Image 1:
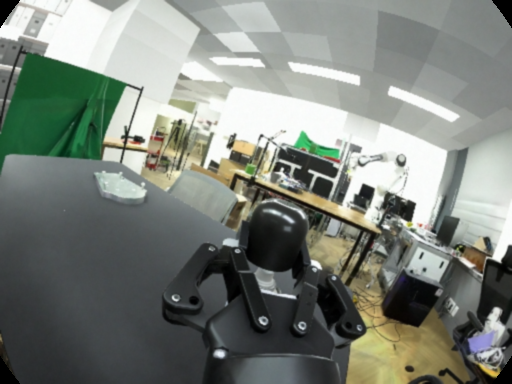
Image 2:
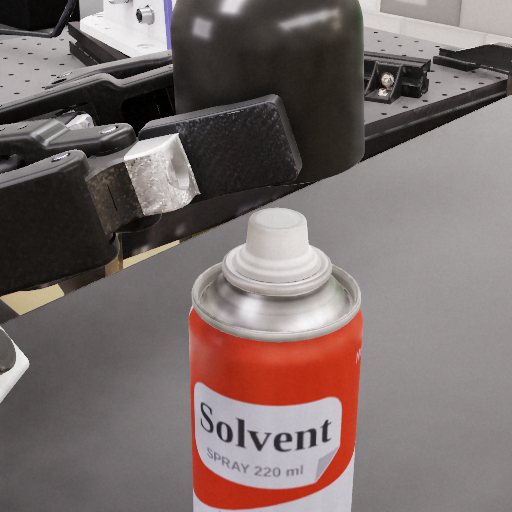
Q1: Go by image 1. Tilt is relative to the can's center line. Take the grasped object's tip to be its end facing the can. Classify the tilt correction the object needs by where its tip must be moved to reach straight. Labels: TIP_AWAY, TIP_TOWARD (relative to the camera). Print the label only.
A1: TIP_TOWARD
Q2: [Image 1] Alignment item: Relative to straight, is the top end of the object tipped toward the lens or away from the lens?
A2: The top end is tipped 3° toward the lens.
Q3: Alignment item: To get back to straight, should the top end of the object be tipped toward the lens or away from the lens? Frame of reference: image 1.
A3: The top end should be tipped 3° away from the lens.
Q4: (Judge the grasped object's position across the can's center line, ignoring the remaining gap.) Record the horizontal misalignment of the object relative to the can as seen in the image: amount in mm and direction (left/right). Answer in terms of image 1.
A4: 5.3 mm left
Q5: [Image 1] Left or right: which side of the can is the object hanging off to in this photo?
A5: left
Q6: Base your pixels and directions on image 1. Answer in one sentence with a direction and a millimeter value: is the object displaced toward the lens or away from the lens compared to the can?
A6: It is displaced 5.1 mm toward the lens.
